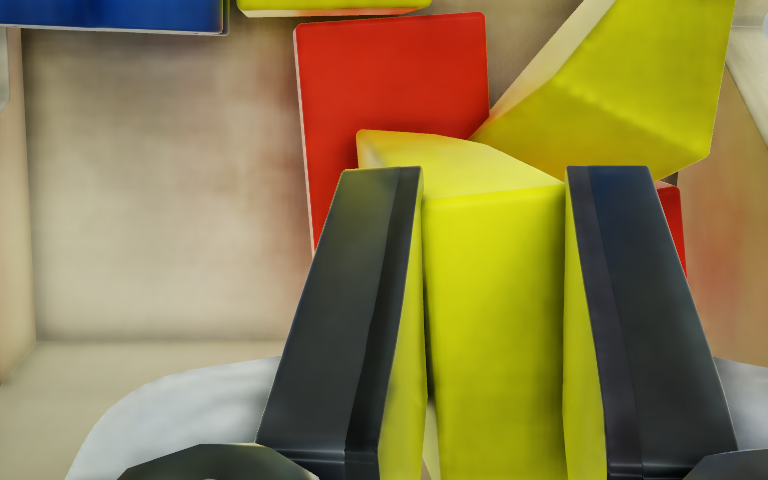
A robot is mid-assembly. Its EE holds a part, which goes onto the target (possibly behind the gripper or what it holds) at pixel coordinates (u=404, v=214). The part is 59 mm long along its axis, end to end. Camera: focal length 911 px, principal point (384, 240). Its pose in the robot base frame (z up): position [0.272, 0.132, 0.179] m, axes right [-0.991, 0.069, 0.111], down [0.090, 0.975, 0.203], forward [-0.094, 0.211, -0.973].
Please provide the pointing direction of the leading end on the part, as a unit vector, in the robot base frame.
[0.02, -0.01, -1.00]
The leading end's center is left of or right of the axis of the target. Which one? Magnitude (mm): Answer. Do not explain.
0.2 mm right
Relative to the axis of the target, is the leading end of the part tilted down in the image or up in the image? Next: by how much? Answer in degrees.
0.6 deg up
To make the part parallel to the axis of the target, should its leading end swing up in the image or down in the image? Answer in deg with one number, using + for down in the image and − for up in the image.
0.6
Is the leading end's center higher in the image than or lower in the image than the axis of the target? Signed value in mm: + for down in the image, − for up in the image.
0.6
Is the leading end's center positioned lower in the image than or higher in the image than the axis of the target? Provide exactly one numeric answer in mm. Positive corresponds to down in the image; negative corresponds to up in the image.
0.6
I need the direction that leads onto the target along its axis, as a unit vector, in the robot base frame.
[0.00, 0.00, -1.00]
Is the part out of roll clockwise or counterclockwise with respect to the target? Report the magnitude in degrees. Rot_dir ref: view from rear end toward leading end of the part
1.0 deg counterclockwise
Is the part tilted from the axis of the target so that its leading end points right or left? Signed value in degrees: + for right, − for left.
-0.9
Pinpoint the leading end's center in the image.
(408, 221)
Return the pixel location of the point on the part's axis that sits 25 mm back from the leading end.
(438, 259)
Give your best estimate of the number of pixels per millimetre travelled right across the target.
6.5
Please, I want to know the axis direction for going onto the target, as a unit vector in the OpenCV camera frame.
[-0.11, -0.20, 0.97]
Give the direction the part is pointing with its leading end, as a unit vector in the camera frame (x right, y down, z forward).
[-0.13, -0.21, 0.97]
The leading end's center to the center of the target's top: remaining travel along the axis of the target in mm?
Hard to tell from nearly end-on: about 0 to 11 mm. A side view would help.
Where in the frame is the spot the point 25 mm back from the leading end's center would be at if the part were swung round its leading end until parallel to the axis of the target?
(435, 257)
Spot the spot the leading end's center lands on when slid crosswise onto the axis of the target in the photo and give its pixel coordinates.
(406, 217)
